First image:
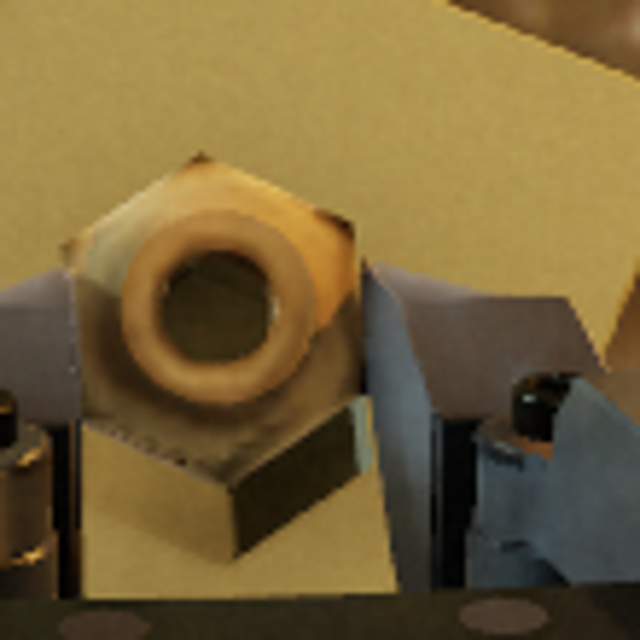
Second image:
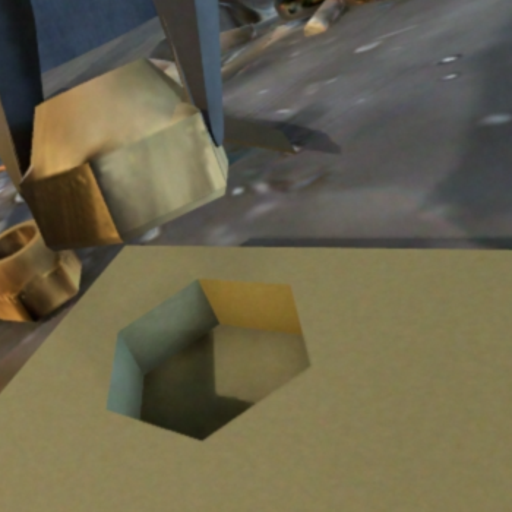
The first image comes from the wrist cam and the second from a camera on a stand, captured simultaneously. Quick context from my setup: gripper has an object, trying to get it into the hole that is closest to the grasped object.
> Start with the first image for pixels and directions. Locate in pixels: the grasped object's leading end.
[209, 331]

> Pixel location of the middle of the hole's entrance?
[209, 396]

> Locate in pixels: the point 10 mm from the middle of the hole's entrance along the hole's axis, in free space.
[212, 360]

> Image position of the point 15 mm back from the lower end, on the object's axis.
[216, 311]

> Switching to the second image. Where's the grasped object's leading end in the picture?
[141, 210]

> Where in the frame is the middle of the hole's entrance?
[199, 346]

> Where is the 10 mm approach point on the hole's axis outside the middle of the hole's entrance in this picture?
[173, 296]

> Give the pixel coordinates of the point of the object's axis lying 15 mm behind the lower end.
[99, 106]

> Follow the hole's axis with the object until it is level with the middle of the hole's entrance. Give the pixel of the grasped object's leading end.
[205, 334]

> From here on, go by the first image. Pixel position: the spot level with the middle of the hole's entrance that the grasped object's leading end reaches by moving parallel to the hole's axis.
[201, 419]

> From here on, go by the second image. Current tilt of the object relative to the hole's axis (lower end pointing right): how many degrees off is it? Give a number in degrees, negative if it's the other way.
-5

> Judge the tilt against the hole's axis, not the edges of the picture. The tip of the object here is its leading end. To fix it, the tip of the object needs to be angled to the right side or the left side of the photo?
It needs to be angled to the right side.

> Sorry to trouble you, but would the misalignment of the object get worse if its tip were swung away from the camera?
No

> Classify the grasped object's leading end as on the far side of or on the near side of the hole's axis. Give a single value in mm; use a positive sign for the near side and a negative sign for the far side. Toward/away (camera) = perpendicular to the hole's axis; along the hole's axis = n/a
-1.9
